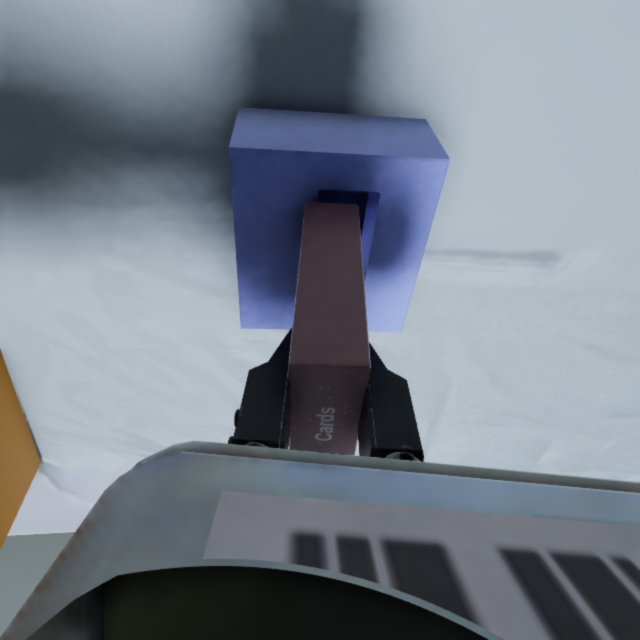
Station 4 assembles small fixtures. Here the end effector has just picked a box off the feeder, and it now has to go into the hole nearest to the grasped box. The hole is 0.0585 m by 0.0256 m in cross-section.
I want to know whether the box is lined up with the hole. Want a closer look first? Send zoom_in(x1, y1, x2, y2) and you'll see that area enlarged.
zoom_in(150, 120, 540, 510)
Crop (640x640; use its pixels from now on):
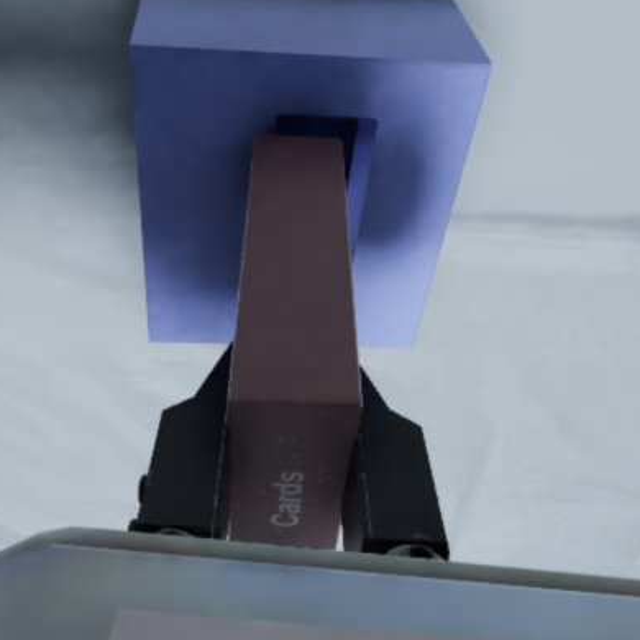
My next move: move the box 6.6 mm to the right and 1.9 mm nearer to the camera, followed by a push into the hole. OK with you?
No. Tilt the box's back end 4° to the right, pivoting on its leading end. Then make that move, and slide it straight in.
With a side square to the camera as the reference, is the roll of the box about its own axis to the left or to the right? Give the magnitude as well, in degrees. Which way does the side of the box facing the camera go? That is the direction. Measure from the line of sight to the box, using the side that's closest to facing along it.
Right, 2°
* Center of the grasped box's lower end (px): (292, 225)
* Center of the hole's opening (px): (315, 214)
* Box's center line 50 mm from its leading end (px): (289, 353)
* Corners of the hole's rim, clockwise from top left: (276, 113), (378, 118), (346, 296), (262, 293)
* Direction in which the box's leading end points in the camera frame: [0.03, -0.68, 0.73]
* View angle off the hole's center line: 35°
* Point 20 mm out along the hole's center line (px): (321, 259)
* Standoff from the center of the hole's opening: 1.3 mm
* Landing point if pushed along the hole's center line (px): (292, 223)
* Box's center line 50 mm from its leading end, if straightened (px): (305, 354)
